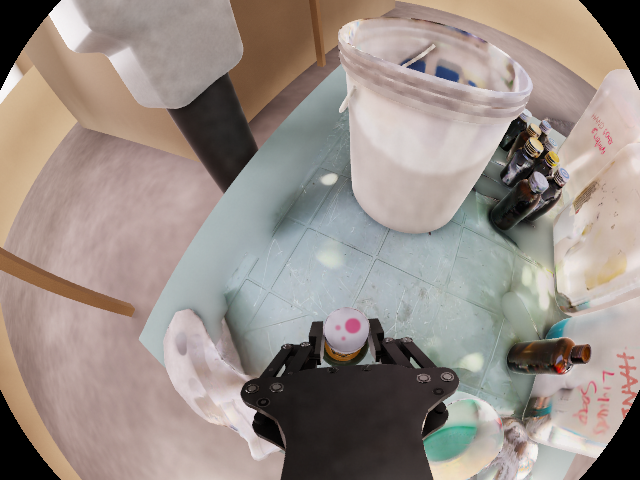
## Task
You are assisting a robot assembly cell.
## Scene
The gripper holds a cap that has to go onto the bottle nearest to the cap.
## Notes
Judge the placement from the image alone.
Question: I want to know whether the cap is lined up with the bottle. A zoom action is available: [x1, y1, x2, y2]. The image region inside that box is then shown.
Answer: [280, 280, 380, 380]
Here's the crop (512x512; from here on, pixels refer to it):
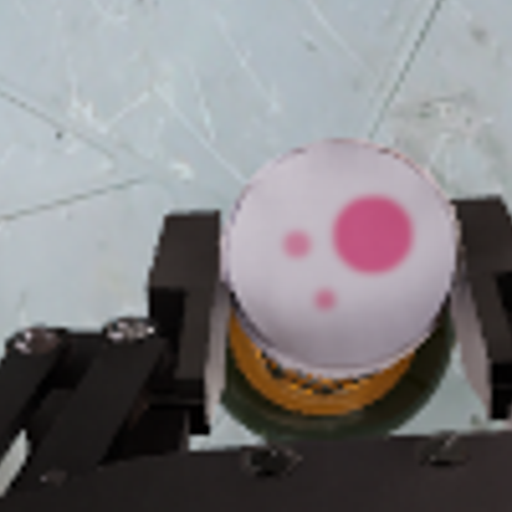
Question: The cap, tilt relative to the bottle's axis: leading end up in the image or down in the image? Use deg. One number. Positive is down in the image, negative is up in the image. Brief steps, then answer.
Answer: Leading end at (337,270)
10 mm back along its center line: (339,261)
If it were straight, that would be at (338,267)
The difference has a component of 5.7 px up in the image
At about 7.95 px/mm, that's 5.7 / 7.95 = 0.7 mm
Its rear end leans asin(0.7 / 10) = 4° that way, so its leading end points down in the image
Answer: 4
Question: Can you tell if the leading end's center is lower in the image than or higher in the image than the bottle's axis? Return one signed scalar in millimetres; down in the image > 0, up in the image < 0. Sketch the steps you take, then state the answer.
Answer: Leading end at (337,270), bottle at (324,324)
Gap along the axis ≈ 36.4 mm
Pushed straight on, it lands at (335,278)
Its miss has a component of 46.0 px up in the image
Scale that way ≈ 6.15 px/mm
Offset = 46.0 / 6.15 = 7.5 mm
Answer: -7.5
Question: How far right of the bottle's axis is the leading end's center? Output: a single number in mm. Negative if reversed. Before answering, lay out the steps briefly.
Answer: Leading end at (337,270), bottle at (324,324)
Gap along the axis ≈ 36.4 mm
Pushed straight on, it lands at (335,278)
Its miss has a component of 11.5 px right
Scale that way ≈ 6.31 px/mm
Offset = 11.5 / 6.31 = 1.8 mm
Answer: 1.8
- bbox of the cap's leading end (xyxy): [225, 163, 448, 379]
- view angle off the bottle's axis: 0°
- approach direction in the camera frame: [0.09, 0.40, 0.91]
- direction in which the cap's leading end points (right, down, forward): [0.07, 0.47, 0.88]
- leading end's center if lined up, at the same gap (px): (324,326)
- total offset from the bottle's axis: 7.7 mm
